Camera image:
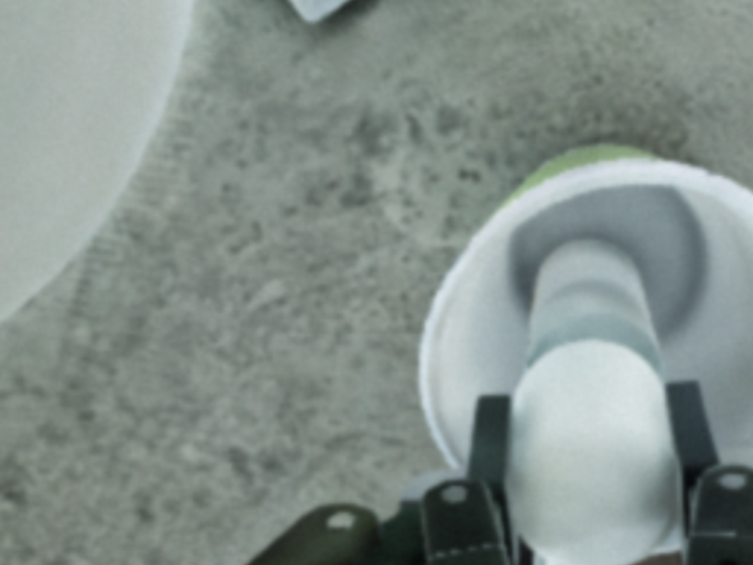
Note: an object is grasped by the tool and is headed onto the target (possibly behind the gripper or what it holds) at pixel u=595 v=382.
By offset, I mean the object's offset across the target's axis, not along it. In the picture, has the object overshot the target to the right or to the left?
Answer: It has overshot to the left.
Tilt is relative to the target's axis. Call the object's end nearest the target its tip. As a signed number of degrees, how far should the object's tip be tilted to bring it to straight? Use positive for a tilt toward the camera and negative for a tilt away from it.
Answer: -3°
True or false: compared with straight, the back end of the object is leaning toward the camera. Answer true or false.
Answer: false
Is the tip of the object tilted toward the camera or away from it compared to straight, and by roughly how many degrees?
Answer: Toward the camera, 3°
